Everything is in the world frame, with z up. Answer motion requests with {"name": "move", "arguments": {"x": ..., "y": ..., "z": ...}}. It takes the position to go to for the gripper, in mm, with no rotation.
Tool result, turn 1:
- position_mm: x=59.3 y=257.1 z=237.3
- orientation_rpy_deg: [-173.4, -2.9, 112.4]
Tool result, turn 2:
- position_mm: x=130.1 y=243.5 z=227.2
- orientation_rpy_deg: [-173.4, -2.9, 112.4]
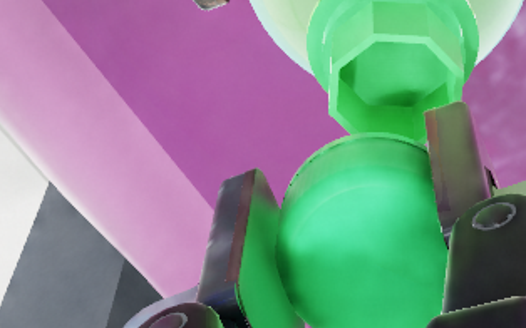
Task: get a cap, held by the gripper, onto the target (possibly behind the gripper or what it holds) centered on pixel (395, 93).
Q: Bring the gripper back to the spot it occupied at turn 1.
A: {"name": "move", "arguments": {"x": 59.3, "y": 257.1, "z": 237.3}}

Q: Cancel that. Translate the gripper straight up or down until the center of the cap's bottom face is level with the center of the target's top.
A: {"name": "move", "arguments": {"x": 130.1, "y": 243.5, "z": 202.5}}
